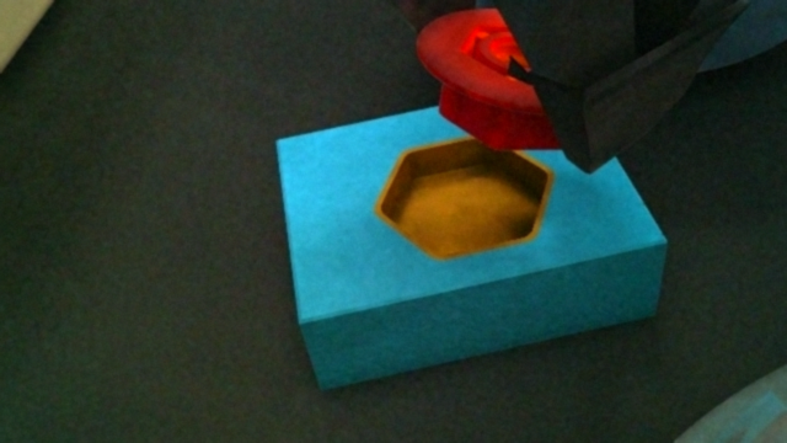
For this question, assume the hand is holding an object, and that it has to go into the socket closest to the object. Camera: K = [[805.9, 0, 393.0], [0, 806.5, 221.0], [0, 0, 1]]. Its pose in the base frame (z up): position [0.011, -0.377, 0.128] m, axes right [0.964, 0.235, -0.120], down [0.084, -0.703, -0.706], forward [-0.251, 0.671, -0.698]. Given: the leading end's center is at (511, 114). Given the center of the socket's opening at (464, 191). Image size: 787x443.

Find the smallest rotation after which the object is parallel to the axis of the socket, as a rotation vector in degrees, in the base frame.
[10, -11, 0]
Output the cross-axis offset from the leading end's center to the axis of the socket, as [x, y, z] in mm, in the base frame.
[-9.1, -2.4, 0.0]
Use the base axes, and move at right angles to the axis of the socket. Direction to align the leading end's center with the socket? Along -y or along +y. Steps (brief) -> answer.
Move right ≈ -9.4 mm, along [0.98, 0.19, 0.00]
Move farther from the camera ≈ -0.6 mm, along [-0.19, 0.98, 0.00]
y: -9.4 × 0.19 + -0.6 × 0.98 = -2.4 mm
Answer: -y
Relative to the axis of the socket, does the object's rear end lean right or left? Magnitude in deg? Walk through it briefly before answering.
Leading end at (511, 114)
10 mm back along its center line: (523, 63)
If it were straight, that would be at (510, 67)
The difference has a component of 13.1 px right
At about 5.96 px/mm, that's 13.1 / 5.96 = 2.2 mm
Its rear end leans asin(2.2 / 10) = 13° that way, so its leading end points left
Answer: Right, 13°
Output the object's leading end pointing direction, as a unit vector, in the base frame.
[-0.19, -0.18, -0.97]
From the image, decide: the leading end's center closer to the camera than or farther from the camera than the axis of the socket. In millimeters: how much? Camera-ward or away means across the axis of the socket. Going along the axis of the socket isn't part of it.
Farther, 0.6 mm
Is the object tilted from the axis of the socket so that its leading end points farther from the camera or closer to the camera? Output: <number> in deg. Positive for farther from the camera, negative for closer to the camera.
-8
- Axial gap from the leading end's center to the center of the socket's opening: 17.5 mm
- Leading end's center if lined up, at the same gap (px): (458, 120)
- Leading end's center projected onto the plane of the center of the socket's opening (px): (513, 186)
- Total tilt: 15°
